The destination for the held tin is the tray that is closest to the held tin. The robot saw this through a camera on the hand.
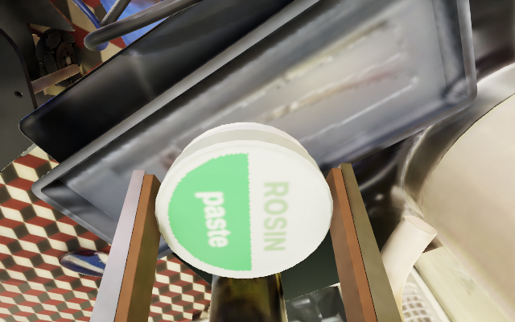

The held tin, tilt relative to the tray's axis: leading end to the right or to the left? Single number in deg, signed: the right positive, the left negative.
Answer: 1.4
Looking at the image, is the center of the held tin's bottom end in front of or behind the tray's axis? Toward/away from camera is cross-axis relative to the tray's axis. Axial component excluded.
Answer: In front
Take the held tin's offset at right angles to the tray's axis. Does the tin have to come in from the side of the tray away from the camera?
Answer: No
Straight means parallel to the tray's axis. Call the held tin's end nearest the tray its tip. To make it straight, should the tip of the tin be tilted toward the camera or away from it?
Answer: The tip should be tilted 4.6° toward the camera.
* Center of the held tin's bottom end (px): (245, 190)
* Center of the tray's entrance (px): (243, 146)
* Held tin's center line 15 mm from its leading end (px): (245, 215)
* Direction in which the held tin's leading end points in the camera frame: [-0.04, -0.48, 0.88]
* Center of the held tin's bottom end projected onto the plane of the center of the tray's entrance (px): (243, 135)
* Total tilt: 4.8 deg
